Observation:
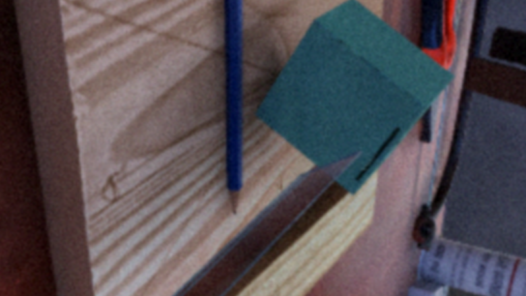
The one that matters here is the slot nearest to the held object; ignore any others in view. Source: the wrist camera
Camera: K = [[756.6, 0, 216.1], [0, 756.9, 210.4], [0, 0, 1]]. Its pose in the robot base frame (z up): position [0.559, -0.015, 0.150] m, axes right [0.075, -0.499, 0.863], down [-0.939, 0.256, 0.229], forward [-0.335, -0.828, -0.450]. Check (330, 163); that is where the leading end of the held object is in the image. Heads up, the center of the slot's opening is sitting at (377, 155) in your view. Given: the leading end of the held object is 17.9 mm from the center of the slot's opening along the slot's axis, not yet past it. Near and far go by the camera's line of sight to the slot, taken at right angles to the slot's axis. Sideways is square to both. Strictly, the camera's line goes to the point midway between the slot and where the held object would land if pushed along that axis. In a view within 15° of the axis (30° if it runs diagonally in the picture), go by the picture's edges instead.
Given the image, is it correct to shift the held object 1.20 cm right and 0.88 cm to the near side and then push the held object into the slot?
No. Turn the held object 26° counterclockwise, as seen from its back end. Then make that move, and push it straight in.
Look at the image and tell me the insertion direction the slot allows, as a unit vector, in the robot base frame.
[0.18, -0.98, 0.00]
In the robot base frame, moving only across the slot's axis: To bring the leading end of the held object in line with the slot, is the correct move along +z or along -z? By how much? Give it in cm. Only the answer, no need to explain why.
1.49 cm +z
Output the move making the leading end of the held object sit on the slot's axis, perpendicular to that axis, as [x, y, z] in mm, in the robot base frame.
[0.0, 0.0, 14.9]
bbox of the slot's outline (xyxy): [354, 126, 400, 181]
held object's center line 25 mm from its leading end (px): (306, 186)
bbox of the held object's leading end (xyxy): [300, 150, 362, 175]
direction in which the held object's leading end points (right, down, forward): [0.50, -0.43, 0.75]
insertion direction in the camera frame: [0.50, -0.42, 0.75]
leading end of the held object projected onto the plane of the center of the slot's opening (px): (345, 148)
